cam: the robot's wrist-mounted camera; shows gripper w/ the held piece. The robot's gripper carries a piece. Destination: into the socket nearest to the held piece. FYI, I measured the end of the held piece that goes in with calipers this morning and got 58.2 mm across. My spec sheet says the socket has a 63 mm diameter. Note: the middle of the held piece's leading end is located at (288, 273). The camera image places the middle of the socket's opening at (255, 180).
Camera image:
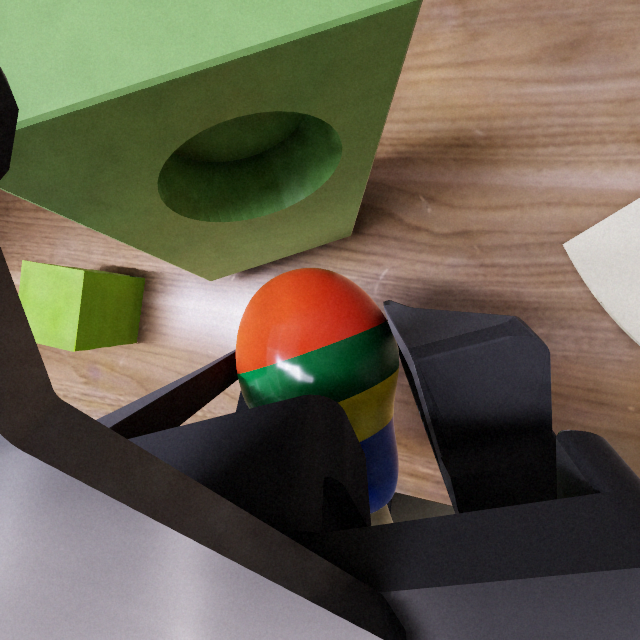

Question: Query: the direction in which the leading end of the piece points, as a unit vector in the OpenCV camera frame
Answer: [-0.33, -0.95, 0.02]
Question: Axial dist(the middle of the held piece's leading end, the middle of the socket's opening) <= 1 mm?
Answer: no
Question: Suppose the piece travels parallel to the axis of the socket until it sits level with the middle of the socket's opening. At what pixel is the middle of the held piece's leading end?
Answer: (263, 196)
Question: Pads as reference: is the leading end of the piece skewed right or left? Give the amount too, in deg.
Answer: left, 2 degrees
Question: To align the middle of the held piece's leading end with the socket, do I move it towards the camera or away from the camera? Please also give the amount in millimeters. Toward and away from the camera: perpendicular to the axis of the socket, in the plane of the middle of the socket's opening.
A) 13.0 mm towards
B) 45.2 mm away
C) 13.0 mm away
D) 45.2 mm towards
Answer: A
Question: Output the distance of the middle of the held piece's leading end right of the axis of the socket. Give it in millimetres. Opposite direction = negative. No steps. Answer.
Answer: 0.7
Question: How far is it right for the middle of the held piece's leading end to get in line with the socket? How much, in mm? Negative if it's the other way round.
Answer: -0.7
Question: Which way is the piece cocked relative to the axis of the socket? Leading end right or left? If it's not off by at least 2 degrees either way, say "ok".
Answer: ok
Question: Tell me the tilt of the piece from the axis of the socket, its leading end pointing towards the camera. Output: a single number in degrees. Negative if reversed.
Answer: 1
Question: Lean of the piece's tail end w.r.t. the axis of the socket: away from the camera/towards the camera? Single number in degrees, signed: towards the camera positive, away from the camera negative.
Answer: -1
